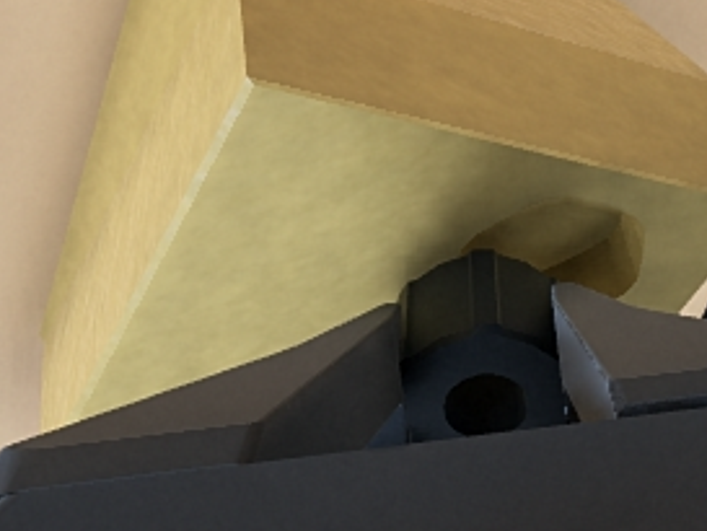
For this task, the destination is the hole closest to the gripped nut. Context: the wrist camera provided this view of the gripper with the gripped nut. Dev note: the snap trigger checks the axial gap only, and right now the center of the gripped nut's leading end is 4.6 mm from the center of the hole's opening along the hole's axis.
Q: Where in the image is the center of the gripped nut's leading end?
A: (482, 319)
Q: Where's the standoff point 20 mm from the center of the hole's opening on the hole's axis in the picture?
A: (587, 401)
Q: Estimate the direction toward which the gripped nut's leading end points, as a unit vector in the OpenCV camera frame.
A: [-0.11, -0.49, 0.86]
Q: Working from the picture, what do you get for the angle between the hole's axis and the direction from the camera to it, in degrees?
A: 52
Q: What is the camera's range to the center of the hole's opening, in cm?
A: 18.4 cm
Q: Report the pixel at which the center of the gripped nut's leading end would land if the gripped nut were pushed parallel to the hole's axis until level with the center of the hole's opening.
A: (475, 289)
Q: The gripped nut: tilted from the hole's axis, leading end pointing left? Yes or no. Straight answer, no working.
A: no
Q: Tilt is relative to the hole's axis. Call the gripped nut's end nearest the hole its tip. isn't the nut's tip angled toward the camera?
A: no
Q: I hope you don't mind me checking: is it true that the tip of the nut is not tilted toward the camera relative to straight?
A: Yes
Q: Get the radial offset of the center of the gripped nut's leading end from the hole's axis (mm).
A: 10
